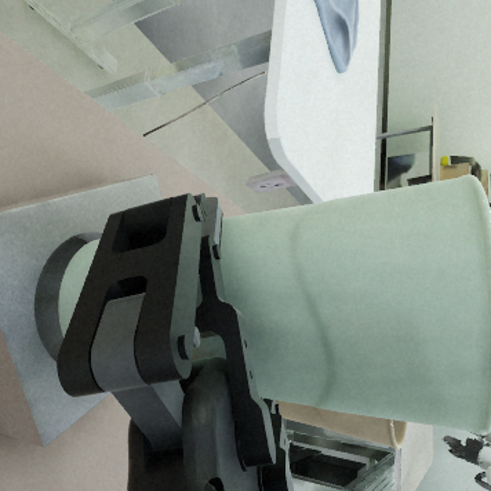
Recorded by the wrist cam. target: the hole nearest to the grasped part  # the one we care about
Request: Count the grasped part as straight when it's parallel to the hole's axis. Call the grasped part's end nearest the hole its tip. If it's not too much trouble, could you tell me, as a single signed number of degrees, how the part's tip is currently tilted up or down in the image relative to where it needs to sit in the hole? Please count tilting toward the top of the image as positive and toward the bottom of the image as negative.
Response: -2°
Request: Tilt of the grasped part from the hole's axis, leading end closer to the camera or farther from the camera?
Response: closer
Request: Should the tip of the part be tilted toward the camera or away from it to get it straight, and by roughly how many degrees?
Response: Away from the camera, 9°
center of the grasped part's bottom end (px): (104, 304)
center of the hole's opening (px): (97, 302)
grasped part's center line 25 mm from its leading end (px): (147, 303)
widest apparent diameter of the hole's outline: 142 px
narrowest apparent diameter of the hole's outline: 110 px
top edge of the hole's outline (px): (102, 232)
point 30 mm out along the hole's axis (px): (142, 304)
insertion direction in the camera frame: [-0.85, 0.01, 0.53]
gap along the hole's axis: 5 mm
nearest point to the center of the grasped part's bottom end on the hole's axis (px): (104, 302)
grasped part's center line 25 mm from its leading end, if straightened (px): (142, 305)
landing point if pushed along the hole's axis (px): (97, 303)
